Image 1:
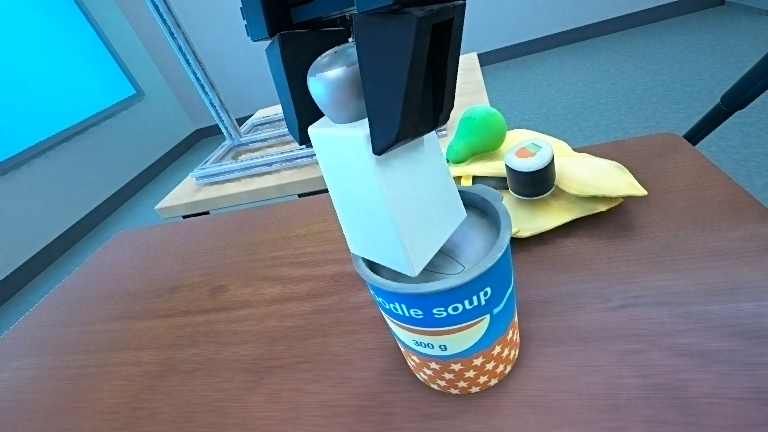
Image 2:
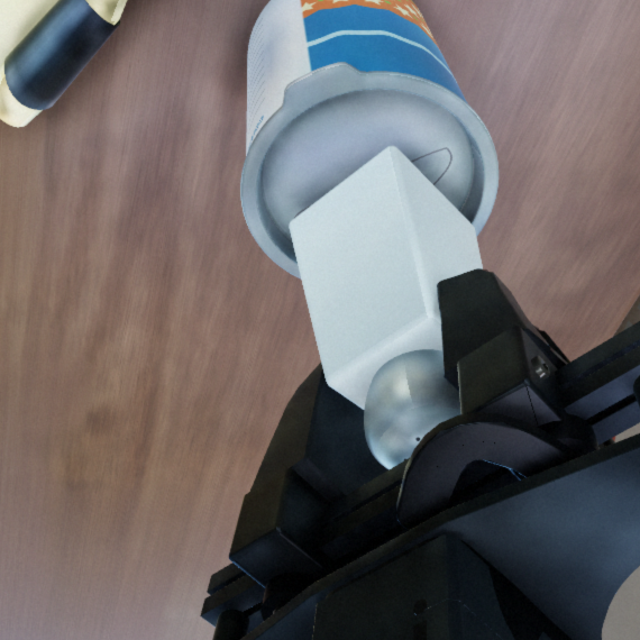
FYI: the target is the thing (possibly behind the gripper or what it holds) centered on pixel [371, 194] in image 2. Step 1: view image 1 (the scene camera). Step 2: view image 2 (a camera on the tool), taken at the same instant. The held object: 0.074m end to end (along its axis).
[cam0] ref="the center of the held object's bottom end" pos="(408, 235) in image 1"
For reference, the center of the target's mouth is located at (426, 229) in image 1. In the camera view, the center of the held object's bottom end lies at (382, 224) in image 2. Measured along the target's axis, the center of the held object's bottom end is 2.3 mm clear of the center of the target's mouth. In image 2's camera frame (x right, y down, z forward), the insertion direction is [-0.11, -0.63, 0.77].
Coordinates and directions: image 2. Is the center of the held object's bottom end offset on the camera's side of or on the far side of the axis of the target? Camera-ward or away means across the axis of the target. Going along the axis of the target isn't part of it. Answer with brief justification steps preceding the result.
Image 2: leading end at (382, 224), target at (371, 194)
Image 1: leading end at (408, 235), target at (426, 229)
Let g be the gap along the axis, d the offset away from image 2's camera, and s the offset to the right in image 2
s ≈ 1.2 mm
In image 2 it looks 8.2 mm out along the axis: 0.56 g + 0.83 d = 8.2
In image 1 it looks -0.2 mm out along the axis: 0.79 g - 0.16 d - 0.59 s = -0.2
Solving: g = 2.3 mm, d = 8.3 mm
Answer: far side

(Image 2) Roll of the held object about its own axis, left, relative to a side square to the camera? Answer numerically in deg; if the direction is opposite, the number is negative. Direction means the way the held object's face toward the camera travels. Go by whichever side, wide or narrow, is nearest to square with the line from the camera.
+29

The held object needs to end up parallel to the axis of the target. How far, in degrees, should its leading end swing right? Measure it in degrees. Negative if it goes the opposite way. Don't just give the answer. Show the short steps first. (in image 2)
Leading end at (382, 224)
50 mm back along its center line: (414, 365)
If it were straight, that would be at (412, 361)
The difference has a component of 1.2 px right
At about 4.68 px/mm, that's 1.2 / 4.68 = 0.3 mm
Its tail end leans asin(0.3 / 50) = 0° that way
Answer: 0

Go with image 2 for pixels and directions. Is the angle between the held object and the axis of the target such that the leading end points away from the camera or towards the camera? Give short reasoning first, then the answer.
Leading end at (382, 224)
50 mm back along its center line: (414, 365)
If it were straight, that would be at (412, 361)
The difference has a component of 4.4 px away from the camera
At about 3.23 px/mm, that's 4.4 / 3.23 = 1.4 mm
Its tail end leans asin(1.4 / 50) = 2° that way, so its leading end points towards the camera
Answer: towards

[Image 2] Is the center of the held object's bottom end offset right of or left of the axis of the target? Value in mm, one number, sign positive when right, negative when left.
+1.2

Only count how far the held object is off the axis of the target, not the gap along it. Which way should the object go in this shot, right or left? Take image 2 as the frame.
It should go left.
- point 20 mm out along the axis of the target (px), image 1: (415, 189)
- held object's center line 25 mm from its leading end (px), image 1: (389, 184)
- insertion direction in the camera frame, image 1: [0.29, 0.78, 0.56]
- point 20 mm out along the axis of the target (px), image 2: (381, 241)
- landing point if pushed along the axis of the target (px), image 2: (381, 219)
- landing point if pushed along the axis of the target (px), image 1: (409, 239)
